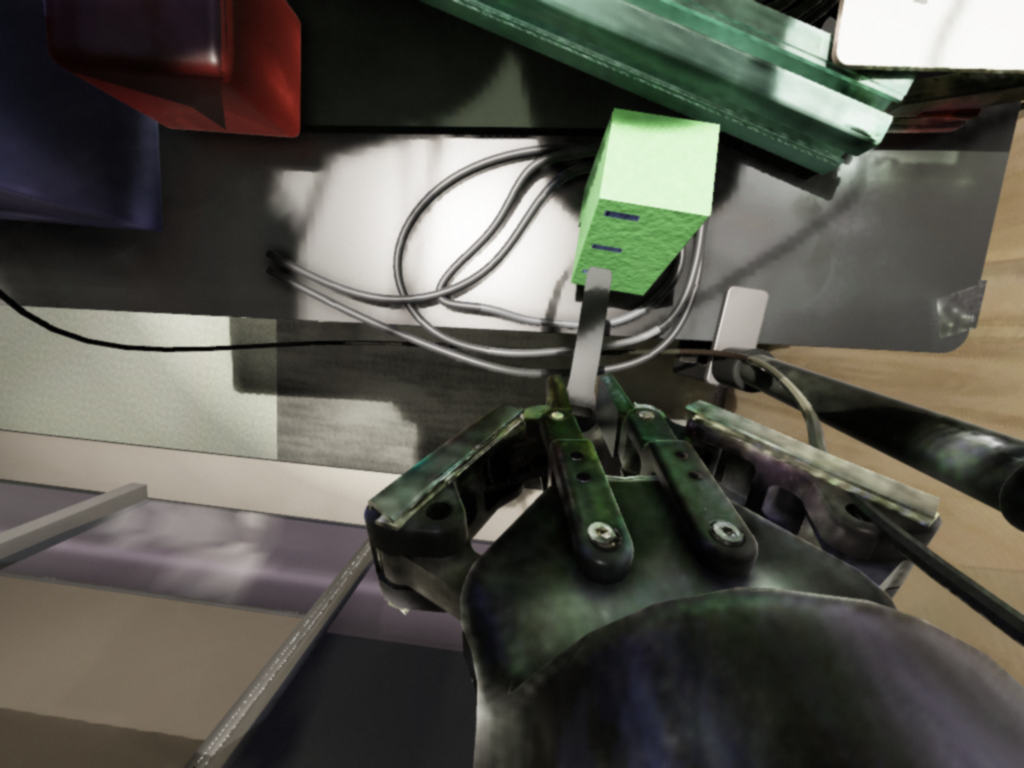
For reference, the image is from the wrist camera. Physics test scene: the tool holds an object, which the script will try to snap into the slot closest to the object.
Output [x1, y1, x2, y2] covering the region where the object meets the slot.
[510, 200, 680, 370]
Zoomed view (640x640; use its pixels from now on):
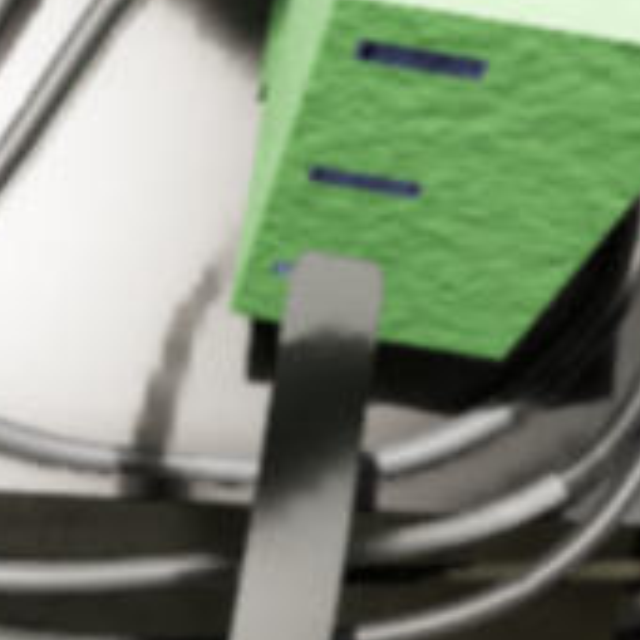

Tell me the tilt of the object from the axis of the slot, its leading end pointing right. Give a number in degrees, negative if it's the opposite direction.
0

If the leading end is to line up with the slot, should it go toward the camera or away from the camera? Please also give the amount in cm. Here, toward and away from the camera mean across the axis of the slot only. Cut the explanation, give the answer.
Away, 0.39 cm

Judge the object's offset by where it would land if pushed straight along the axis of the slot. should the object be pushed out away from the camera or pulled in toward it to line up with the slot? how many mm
pushed out away from the camera, 3.9 mm
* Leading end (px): [341, 256]
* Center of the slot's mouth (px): [364, 182]
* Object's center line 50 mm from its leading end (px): [281, 623]
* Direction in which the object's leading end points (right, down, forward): [0.18, -0.98, 0.12]
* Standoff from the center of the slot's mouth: 1.35 cm
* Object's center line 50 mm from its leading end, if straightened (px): [284, 618]
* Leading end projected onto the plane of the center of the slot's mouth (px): [355, 164]
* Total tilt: 3 degrees
